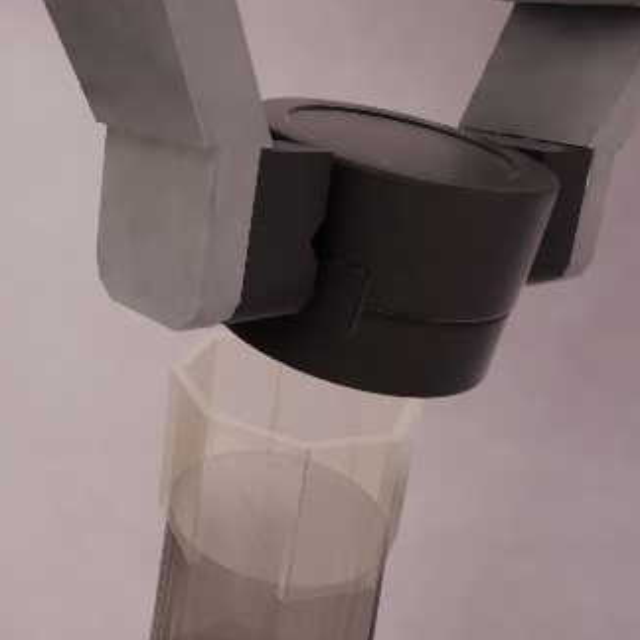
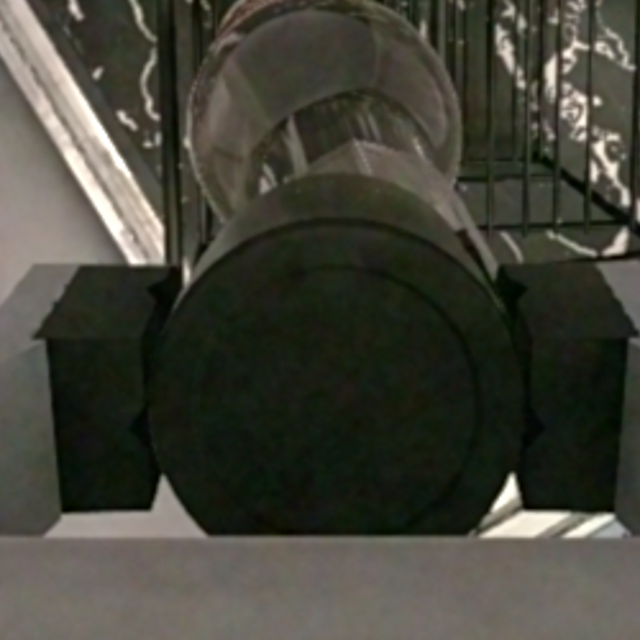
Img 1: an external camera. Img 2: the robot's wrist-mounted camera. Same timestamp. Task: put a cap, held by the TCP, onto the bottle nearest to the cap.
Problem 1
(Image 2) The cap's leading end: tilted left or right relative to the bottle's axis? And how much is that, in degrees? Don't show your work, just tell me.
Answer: right, 4°
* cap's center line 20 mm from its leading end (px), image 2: (337, 392)
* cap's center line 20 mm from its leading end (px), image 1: (391, 164)
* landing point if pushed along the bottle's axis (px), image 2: (333, 292)
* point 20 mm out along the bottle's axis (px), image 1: (318, 220)
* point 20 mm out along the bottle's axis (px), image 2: (414, 372)

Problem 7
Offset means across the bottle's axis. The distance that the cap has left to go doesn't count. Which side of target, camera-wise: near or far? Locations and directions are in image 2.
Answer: Near.

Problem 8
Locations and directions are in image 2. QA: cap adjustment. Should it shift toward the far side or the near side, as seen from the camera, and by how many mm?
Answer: Far side, 2 mm

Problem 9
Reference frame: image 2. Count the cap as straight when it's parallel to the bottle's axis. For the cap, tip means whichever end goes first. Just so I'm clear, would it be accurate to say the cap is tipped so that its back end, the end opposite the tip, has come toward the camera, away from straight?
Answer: Yes
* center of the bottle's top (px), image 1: (295, 380)
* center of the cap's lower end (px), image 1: (342, 323)
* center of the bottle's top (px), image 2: (384, 291)

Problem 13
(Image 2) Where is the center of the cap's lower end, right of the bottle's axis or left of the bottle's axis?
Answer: left

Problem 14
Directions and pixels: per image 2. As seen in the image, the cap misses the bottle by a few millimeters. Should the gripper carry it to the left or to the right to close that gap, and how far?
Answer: To the right, 6 mm
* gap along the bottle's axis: 6 mm
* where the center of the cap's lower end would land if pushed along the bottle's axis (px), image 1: (335, 369)
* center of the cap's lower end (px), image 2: (338, 314)
